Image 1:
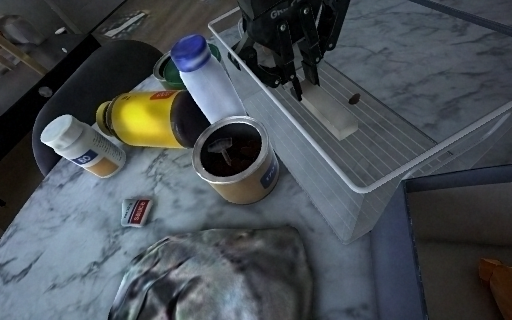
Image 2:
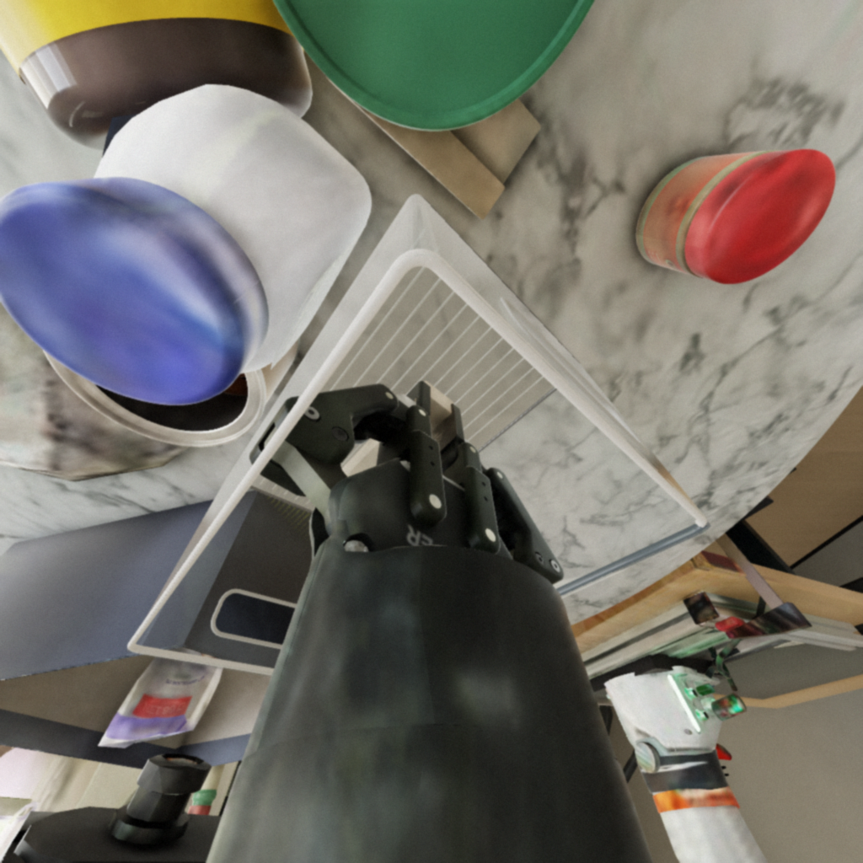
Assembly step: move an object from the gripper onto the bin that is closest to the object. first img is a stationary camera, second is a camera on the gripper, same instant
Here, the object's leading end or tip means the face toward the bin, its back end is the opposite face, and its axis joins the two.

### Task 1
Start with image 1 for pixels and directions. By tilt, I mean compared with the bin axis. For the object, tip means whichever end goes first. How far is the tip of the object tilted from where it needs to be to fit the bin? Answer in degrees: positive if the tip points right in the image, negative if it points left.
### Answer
+5°
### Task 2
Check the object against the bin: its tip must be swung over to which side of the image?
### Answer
Left
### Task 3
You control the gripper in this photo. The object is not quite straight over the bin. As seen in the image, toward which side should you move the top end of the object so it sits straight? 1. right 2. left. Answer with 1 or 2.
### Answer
1
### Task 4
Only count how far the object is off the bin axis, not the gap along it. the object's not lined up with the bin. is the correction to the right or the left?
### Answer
to the right
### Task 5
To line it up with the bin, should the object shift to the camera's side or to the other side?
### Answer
the camera's side
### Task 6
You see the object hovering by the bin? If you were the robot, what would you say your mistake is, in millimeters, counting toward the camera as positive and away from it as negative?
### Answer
-8 mm
